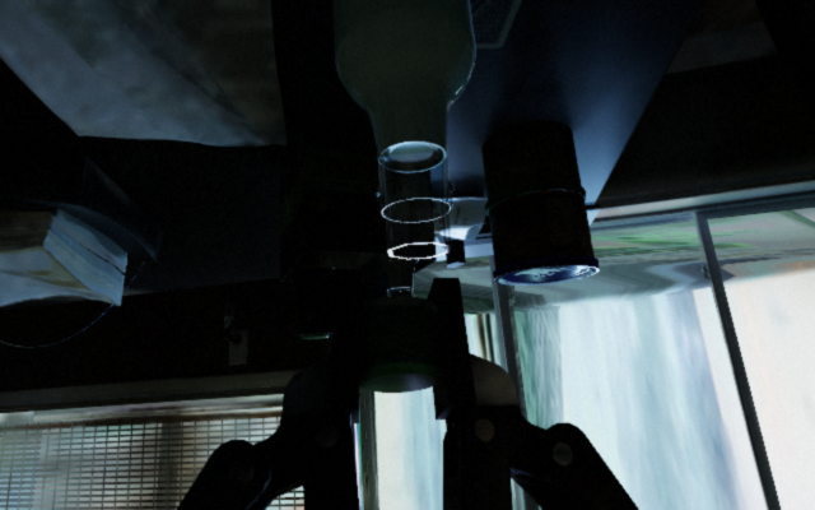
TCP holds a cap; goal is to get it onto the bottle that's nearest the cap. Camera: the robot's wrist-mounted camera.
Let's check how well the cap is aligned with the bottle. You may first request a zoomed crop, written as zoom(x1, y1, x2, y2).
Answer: zoom(290, 200, 490, 400)
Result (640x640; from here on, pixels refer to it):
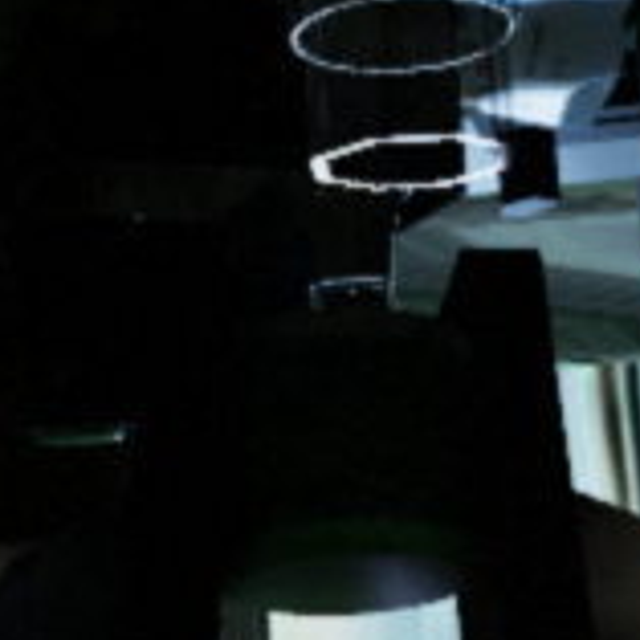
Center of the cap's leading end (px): (340, 362)
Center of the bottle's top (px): (413, 163)
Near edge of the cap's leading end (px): (333, 304)
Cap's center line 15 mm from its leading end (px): (348, 521)
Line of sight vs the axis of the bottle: 75°
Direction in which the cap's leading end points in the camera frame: [-0.06, -0.86, 0.50]
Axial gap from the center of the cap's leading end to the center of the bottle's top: 19 mm
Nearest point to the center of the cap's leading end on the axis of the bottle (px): (427, 357)
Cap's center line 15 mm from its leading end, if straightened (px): (350, 528)
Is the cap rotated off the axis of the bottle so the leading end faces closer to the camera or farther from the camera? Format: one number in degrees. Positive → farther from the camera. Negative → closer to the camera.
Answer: 16
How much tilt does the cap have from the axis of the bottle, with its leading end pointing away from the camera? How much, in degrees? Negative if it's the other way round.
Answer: 16
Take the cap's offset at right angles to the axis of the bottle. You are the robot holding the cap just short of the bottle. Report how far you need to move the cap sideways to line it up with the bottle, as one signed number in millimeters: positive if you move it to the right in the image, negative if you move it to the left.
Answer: +8 mm
